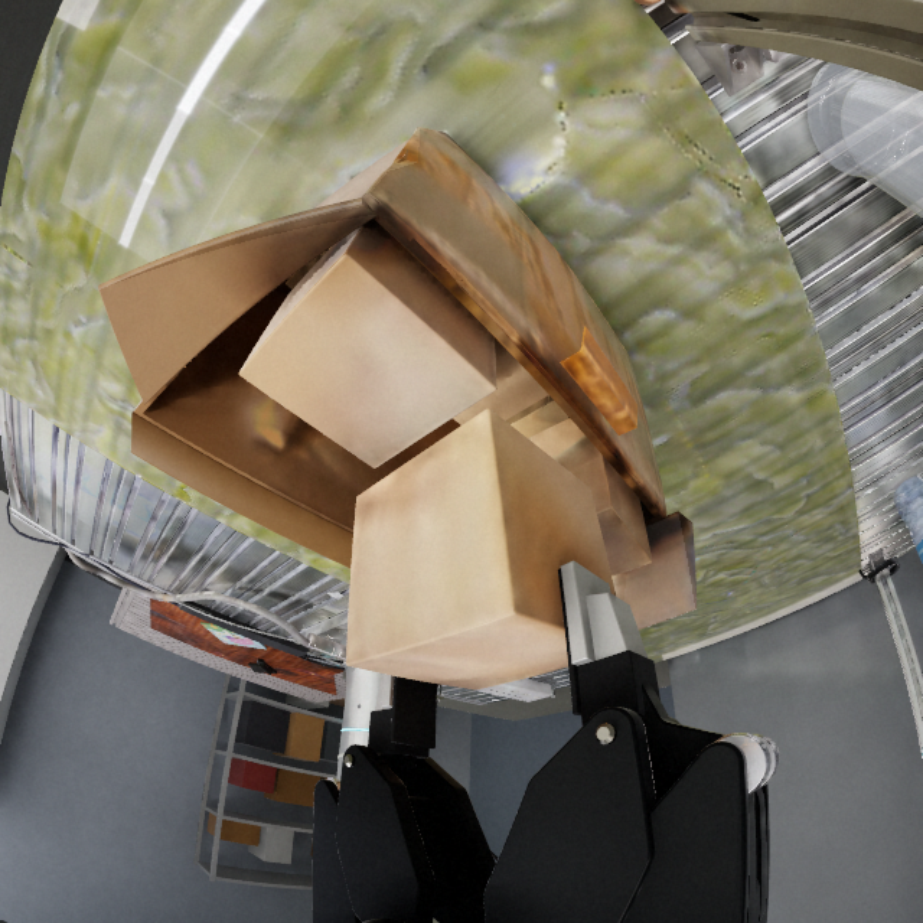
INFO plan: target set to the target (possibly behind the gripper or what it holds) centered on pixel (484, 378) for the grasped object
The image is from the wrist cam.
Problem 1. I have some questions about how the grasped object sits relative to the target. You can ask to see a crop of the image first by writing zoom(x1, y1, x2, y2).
zoom(230, 110, 780, 660)
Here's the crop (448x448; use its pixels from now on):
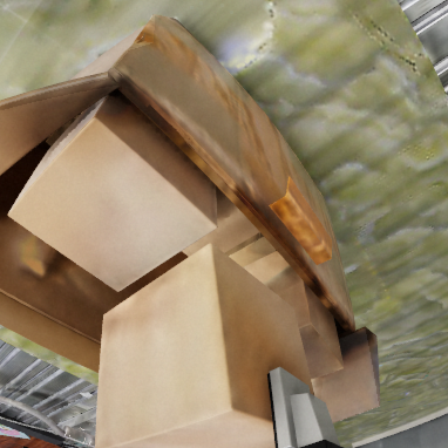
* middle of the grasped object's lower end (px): (200, 311)
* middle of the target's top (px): (207, 218)
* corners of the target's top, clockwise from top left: (136, 215), (216, 155), (277, 222), (201, 268)
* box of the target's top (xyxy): [136, 155, 277, 268]
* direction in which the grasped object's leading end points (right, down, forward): [-0.05, -0.77, 0.63]
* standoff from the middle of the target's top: 70 mm
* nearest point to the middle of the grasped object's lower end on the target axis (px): (208, 322)
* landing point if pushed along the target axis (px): (201, 207)
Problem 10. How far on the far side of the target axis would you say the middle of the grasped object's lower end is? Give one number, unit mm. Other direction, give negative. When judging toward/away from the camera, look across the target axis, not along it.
-7
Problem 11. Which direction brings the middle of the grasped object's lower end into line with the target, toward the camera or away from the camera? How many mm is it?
away, 7 mm
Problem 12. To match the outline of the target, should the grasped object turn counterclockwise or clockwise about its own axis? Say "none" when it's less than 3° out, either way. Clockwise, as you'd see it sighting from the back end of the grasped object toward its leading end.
none
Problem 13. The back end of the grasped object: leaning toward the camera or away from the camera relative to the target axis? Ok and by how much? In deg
away, 3°
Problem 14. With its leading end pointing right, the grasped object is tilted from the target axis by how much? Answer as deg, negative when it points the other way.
-5
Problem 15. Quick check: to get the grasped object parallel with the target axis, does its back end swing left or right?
left
